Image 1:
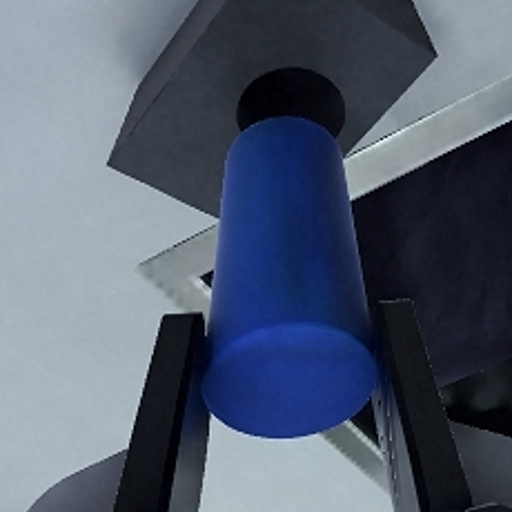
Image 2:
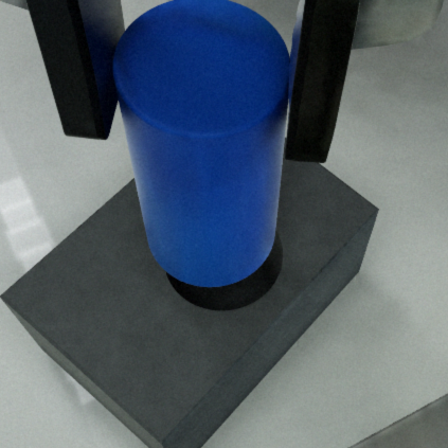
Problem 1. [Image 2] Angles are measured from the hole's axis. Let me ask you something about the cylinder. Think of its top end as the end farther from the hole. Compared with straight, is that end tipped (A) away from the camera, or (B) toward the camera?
A
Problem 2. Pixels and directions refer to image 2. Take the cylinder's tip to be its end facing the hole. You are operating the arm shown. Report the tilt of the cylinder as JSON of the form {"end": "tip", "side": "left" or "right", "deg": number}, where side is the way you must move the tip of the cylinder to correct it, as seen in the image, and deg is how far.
{"end": "tip", "side": "right", "deg": 2}
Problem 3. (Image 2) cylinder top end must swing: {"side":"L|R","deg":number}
{"side":"L","deg":2}
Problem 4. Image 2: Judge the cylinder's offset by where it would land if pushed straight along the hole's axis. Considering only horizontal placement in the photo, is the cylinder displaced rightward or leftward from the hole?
It's displaced leftward.
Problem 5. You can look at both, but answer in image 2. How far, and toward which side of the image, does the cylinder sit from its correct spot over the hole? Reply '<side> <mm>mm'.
left 2.3mm
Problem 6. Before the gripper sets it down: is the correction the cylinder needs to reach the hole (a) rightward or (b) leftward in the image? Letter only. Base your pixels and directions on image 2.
a
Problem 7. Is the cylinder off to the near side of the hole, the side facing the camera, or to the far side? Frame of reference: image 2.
near
